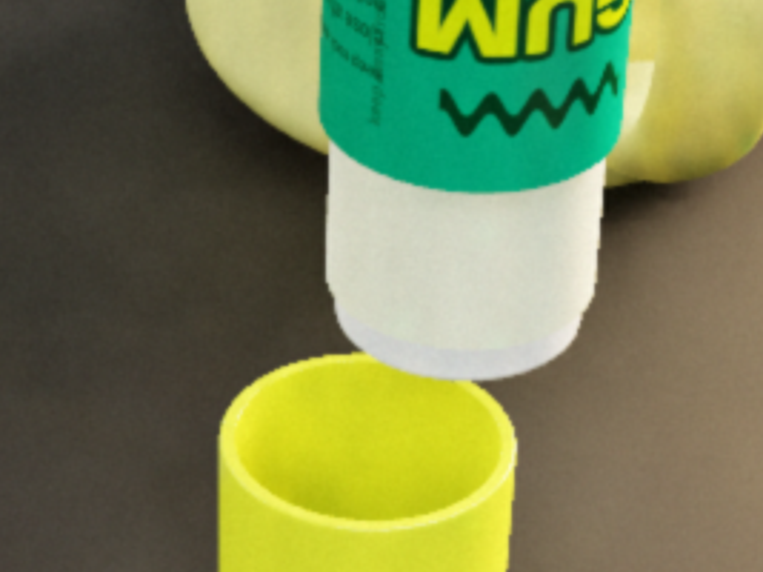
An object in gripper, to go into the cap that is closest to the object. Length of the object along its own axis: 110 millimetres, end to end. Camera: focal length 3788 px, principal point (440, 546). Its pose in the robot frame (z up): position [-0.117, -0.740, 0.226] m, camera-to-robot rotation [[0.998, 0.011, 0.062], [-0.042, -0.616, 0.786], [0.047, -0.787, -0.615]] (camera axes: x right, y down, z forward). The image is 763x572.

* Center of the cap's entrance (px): (368, 438)
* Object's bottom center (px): (457, 315)
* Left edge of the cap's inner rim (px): (233, 431)
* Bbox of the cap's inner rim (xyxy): [235, 362, 500, 519]
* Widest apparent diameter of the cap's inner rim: 265 px
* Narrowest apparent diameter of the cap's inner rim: 157 px
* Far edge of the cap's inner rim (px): (373, 361)
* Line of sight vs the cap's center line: 53.6 degrees
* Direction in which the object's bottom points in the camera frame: [-0.05, 0.80, 0.60]
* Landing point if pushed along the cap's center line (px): (450, 437)
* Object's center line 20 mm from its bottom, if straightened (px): (467, 146)

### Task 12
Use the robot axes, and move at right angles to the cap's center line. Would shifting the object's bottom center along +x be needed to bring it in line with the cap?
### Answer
No

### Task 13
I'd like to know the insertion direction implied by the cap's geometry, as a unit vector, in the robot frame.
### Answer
[0.00, 0.00, -1.00]

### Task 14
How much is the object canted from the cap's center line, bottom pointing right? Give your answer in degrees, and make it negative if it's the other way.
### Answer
-0.1

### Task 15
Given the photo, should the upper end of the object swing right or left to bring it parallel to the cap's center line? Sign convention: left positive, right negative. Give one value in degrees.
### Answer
0.1

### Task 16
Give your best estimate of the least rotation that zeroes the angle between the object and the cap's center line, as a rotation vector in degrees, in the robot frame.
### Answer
[1, 0, 0]

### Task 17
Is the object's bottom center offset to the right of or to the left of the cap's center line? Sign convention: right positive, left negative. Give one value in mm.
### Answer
8.5

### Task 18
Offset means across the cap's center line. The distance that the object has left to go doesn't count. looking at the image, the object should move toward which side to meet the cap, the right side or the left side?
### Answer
the left side

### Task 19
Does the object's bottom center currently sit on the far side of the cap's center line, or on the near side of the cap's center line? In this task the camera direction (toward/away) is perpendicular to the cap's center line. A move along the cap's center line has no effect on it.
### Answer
Far side
